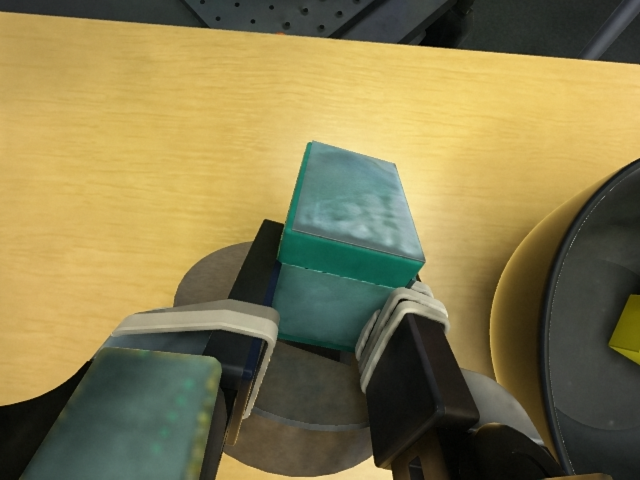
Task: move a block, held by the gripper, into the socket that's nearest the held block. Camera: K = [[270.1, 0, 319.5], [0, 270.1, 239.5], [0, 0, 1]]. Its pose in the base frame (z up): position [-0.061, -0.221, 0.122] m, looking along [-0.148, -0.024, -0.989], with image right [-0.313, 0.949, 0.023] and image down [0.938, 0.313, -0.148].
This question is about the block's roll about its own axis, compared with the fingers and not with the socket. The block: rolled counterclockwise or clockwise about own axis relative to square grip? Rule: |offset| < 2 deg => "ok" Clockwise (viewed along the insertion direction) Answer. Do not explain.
ok
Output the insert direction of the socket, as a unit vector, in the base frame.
[0.84, 0.00, -0.54]
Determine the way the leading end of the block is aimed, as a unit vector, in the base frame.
[0.65, -0.03, -0.76]
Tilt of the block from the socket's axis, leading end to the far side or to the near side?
far side
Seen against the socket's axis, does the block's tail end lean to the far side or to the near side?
near side
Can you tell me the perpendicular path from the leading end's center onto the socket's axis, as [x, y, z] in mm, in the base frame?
[-1.0, -0.4, -1.5]
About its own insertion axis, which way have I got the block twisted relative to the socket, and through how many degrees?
Counterclockwise, through 9 degrees.
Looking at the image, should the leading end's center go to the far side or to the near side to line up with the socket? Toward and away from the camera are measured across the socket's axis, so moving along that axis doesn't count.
far side
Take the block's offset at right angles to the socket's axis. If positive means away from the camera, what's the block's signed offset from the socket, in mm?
-2 mm
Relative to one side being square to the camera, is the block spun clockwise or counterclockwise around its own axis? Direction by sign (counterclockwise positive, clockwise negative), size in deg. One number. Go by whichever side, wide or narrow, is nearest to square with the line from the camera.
+12
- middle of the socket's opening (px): (310, 299)
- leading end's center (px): (316, 287)
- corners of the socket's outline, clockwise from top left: (285, 256), (355, 279), (350, 366), (241, 329)
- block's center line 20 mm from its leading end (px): (334, 241)
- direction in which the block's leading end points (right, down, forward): [-0.25, 0.72, 0.65]
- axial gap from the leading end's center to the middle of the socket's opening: 6 mm
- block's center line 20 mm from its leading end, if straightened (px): (335, 231)
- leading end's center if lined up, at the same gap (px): (316, 283)
